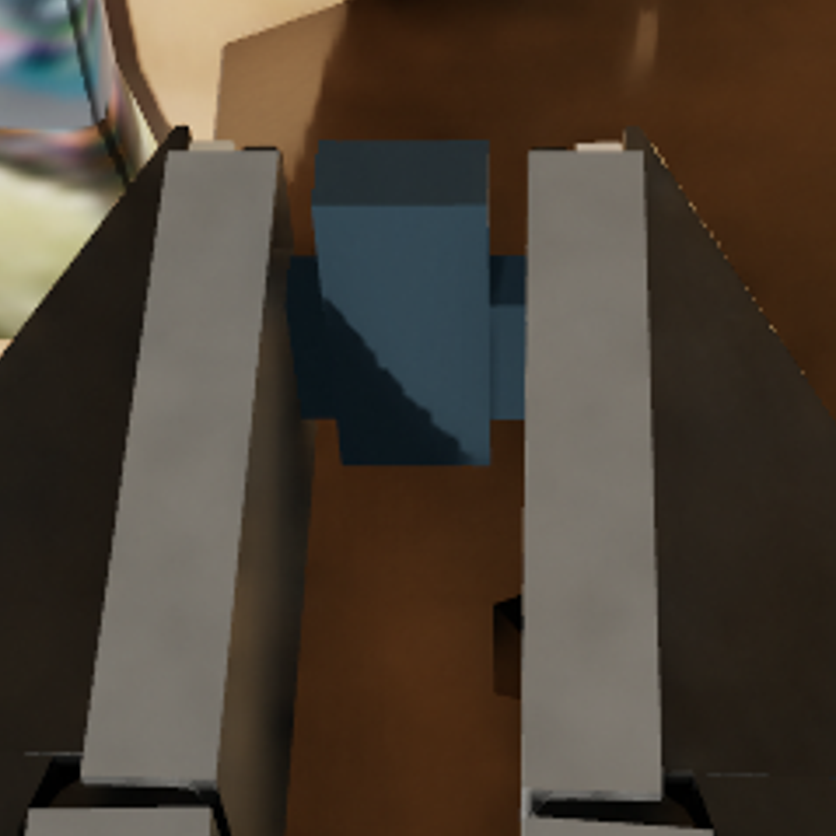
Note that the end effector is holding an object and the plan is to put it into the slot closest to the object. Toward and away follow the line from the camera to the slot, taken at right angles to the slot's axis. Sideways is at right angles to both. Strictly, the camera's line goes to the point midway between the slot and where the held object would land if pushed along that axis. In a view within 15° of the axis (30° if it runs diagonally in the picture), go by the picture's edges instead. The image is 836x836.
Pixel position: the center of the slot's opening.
(616, 630)
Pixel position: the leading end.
(416, 431)
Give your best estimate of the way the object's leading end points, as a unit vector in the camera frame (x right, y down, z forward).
[0.07, 0.59, 0.80]
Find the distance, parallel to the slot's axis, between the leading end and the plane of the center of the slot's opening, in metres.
0.0283 m
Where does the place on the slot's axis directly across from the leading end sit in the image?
(442, 429)
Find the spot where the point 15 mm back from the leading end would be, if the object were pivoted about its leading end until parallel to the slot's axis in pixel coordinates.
(298, 297)
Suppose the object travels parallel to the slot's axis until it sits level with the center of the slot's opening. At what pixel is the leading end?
(592, 630)
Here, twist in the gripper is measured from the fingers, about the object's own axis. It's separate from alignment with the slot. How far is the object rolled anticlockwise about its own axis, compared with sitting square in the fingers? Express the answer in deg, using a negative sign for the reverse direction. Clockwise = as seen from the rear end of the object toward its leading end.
0.8
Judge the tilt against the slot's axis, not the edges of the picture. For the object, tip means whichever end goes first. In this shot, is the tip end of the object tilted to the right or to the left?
It's tilted to the left.
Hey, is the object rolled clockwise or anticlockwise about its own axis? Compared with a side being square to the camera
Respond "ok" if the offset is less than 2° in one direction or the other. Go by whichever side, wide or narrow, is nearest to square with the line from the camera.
Clockwise
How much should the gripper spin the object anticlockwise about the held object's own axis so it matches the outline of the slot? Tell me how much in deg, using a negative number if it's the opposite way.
0.1
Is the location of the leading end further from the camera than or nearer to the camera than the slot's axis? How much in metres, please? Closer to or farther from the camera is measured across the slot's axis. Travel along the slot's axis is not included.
0.0013 m further
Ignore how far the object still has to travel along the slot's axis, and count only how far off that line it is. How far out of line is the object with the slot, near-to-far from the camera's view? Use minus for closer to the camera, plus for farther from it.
+1.3 mm
